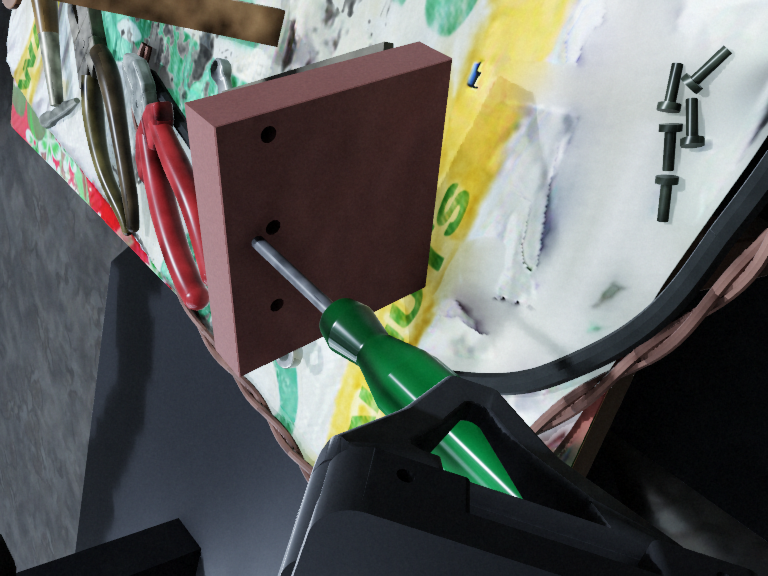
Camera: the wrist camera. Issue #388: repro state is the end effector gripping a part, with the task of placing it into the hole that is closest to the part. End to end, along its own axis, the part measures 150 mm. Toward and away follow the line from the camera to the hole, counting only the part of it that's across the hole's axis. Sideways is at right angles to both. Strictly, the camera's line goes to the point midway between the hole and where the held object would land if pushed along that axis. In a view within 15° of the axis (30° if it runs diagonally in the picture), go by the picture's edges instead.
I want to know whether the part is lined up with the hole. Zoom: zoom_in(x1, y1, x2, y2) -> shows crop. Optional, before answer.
zoom_in(200, 180, 310, 290)
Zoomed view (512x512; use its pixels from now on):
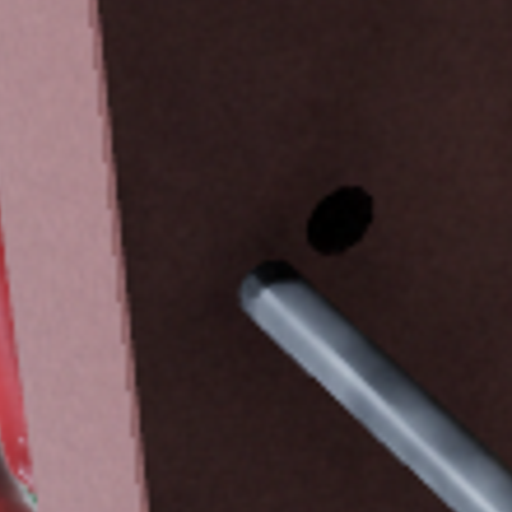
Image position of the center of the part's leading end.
(264, 284)
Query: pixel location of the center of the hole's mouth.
(340, 220)
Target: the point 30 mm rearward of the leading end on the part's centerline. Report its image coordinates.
(482, 487)
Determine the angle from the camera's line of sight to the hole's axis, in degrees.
45.2 degrees
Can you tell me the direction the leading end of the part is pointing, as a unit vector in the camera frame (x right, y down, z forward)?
[-0.62, -0.52, 0.59]
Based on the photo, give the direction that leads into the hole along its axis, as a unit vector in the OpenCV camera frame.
[-0.62, -0.53, 0.58]
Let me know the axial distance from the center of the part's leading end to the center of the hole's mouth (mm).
1.4 mm
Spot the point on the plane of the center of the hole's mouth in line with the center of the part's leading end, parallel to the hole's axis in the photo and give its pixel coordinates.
(255, 275)
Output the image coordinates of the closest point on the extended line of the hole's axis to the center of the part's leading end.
(350, 229)
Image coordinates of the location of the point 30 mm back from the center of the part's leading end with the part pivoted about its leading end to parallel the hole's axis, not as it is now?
(483, 490)
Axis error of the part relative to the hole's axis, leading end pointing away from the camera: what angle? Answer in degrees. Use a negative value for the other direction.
0.7
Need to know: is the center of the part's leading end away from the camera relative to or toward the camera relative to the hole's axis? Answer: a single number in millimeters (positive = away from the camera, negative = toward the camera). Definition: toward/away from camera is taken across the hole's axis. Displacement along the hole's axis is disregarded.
-2.7
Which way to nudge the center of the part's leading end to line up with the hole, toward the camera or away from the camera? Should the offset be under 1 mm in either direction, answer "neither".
Away
